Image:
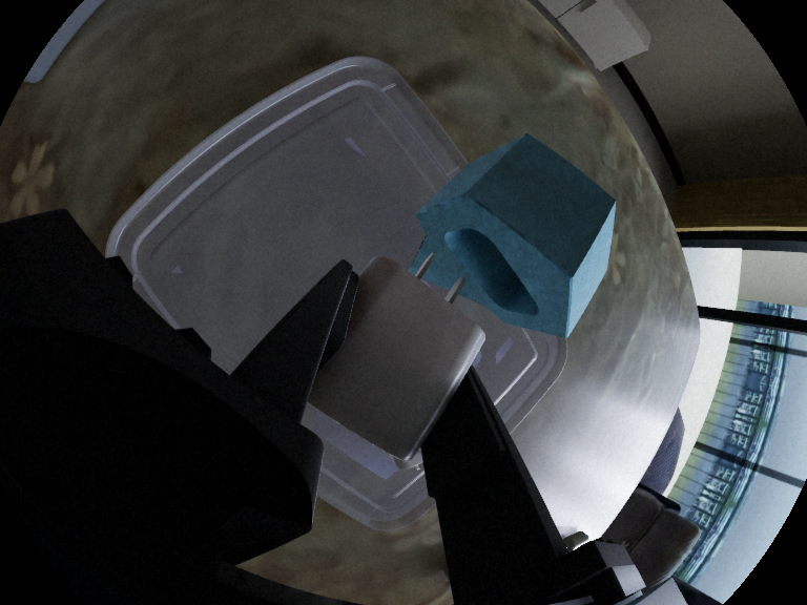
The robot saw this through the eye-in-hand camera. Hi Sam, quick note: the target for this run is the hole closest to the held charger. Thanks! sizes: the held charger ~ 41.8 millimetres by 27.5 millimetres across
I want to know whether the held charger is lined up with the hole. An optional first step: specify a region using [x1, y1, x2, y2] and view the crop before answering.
[310, 0, 750, 440]
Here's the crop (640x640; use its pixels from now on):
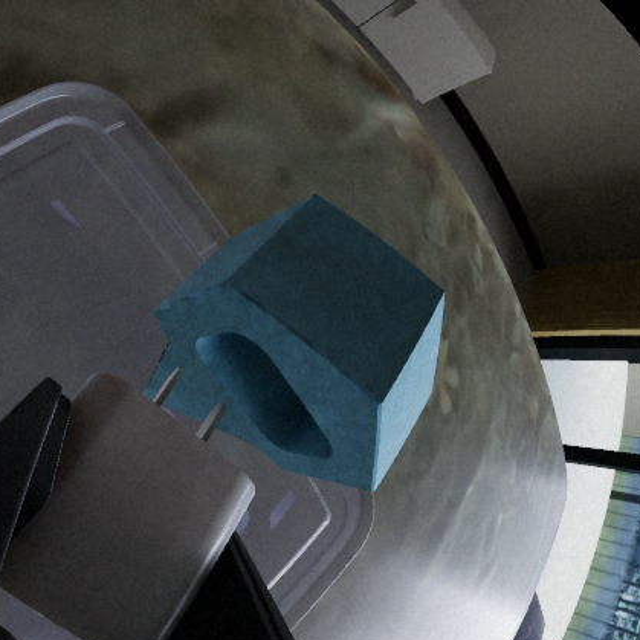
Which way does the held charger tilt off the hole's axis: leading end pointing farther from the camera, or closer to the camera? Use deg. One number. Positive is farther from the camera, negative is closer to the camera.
7
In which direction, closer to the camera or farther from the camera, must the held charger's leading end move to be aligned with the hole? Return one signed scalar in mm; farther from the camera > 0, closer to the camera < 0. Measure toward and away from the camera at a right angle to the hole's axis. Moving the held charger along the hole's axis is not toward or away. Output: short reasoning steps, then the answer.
Leading end at [201, 386], hole at [263, 399]
Gap along the axis ≈ 12.8 mm
Pushed straight in, it lands at [234, 349]
Its miss has a component of 18.2 px closer to the camera
Scale that way ≈ 1.74 px/mm
Offset = 18.2 / 1.74 = 10.5 mm
So: 10.5
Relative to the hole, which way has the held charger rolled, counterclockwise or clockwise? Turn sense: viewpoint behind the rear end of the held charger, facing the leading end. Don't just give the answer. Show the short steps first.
Across its leading end, its midline runs from [177, 367] to [224, 405]
Matched to the hole, that would run from [180, 366] to [220, 406]
So it's rolled about 13° counterclockwise
So: counterclockwise
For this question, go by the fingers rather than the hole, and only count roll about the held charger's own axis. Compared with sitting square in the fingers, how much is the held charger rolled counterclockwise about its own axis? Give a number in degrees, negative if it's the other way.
10
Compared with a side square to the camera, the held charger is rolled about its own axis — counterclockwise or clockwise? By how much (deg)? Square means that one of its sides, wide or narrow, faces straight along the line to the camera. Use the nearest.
clockwise, 11 deg
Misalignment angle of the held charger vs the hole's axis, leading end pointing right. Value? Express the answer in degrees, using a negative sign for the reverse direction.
-8
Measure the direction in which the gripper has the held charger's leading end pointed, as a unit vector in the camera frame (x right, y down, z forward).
[0.54, -0.79, 0.30]
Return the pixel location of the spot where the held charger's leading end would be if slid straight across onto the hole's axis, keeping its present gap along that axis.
[234, 435]
